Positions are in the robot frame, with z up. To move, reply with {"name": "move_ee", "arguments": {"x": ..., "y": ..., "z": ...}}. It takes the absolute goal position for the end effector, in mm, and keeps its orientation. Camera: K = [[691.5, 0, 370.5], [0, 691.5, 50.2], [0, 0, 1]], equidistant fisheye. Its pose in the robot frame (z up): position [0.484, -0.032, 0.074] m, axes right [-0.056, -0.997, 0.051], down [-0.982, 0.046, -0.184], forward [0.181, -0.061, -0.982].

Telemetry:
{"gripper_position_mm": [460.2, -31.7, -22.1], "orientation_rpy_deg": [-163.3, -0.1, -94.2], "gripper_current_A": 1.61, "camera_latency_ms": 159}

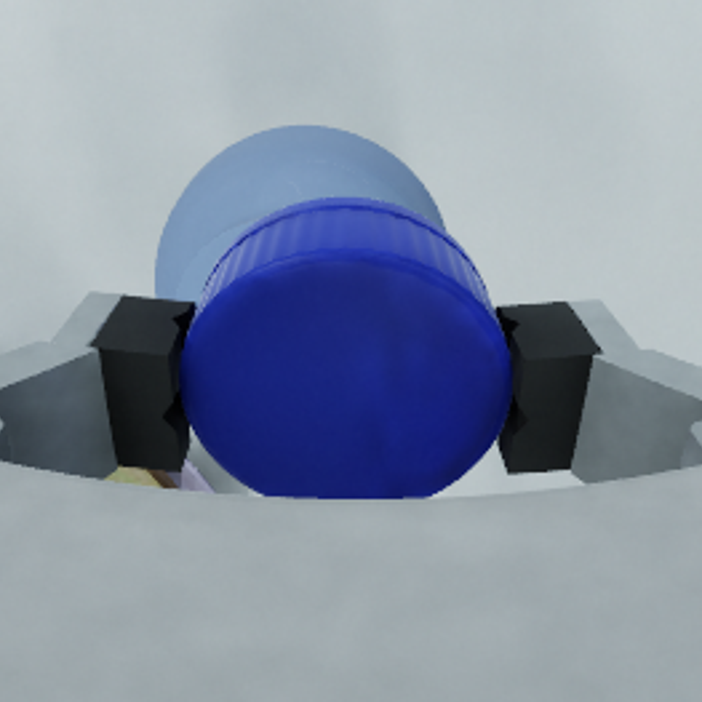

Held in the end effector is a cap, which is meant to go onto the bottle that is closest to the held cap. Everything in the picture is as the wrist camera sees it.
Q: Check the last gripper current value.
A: 1.61 A
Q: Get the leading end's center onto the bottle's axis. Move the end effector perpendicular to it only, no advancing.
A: {"name": "move_ee", "arguments": {"x": 459.0, "y": -22.9, "z": -22.1}}
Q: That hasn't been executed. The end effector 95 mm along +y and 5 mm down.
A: {"name": "move_ee", "arguments": {"x": 460.2, "y": 63.3, "z": -27.1}}
